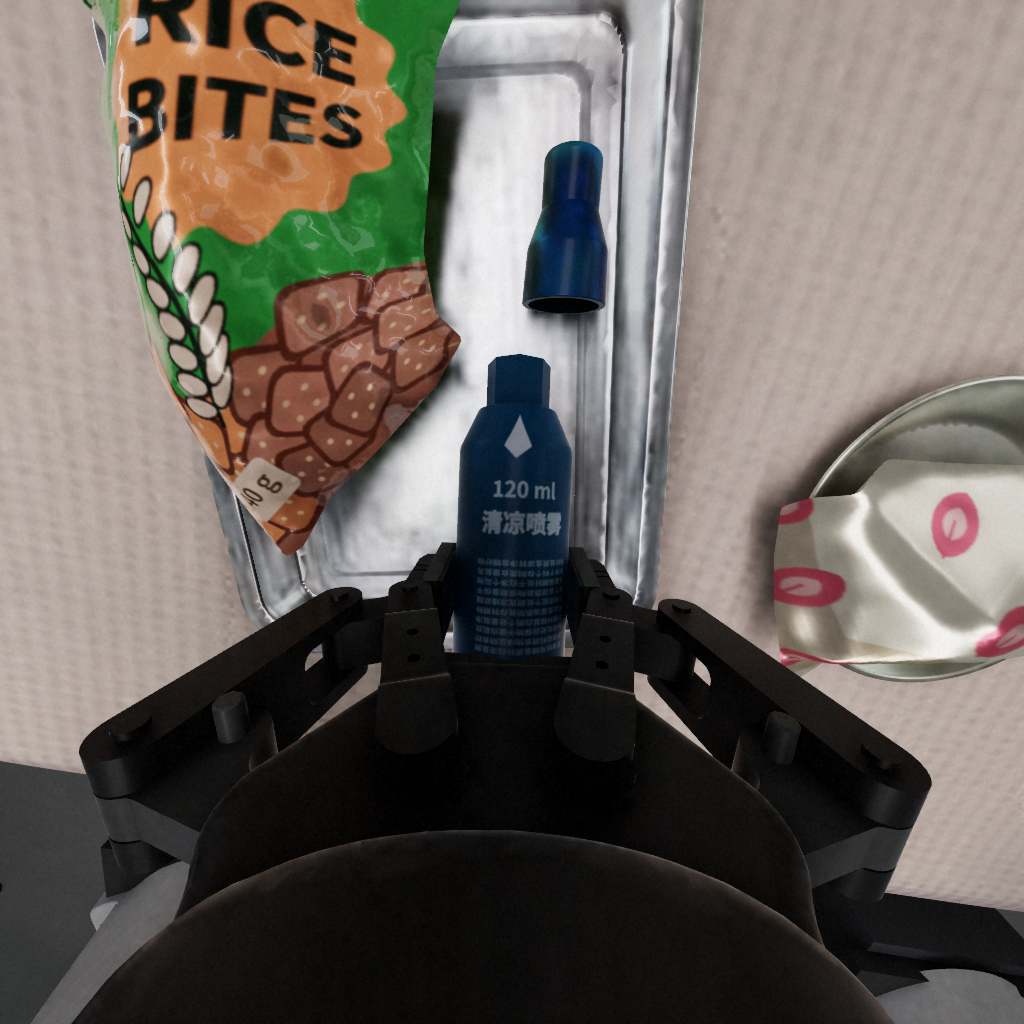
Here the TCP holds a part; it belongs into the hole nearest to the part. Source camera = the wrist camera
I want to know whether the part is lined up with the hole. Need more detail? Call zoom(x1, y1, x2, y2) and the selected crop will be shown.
zoom(340, 290, 730, 680)
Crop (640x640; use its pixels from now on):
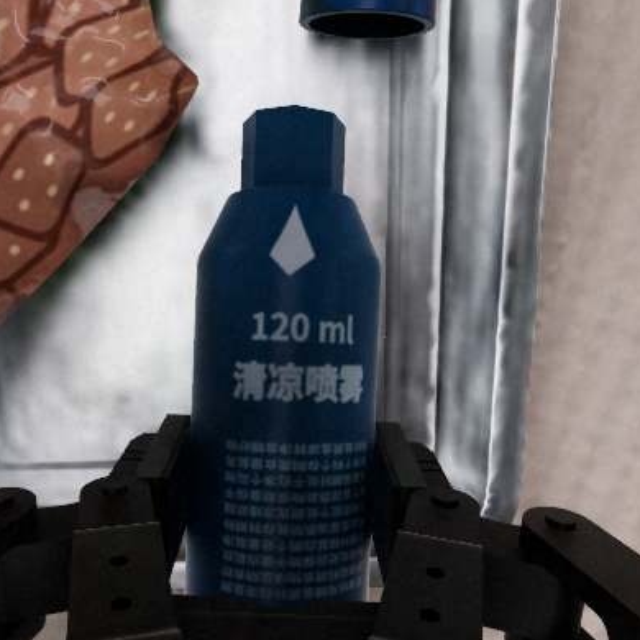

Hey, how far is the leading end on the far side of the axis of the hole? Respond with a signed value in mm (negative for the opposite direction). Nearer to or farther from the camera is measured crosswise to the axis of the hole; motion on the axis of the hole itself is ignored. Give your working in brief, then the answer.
Leading end at (294, 124), hole at (366, 26)
Gap along the axis ≈ 20.4 mm
Pushed straight in, it lands at (298, 26)
Its miss has a component of 2.5 px to the far side
Scale that way ≈ 1.0 px/mm
Offset = 2.5 / 1.0 = 2.5 mm
So: 2.5

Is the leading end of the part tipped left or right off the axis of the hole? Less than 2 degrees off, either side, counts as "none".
none

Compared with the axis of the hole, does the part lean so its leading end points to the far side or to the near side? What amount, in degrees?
Far side, 16 degrees

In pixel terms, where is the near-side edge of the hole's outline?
(370, 12)

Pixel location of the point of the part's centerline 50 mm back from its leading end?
(285, 342)

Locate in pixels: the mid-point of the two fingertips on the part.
(280, 463)

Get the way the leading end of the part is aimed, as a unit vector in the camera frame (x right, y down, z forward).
[0.04, -1.00, -0.01]

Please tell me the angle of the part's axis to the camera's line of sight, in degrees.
70 degrees

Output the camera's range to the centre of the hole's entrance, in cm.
15.8 cm

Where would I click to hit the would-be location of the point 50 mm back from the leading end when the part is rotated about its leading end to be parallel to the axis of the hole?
(284, 336)

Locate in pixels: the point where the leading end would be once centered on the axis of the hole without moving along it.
(359, 126)
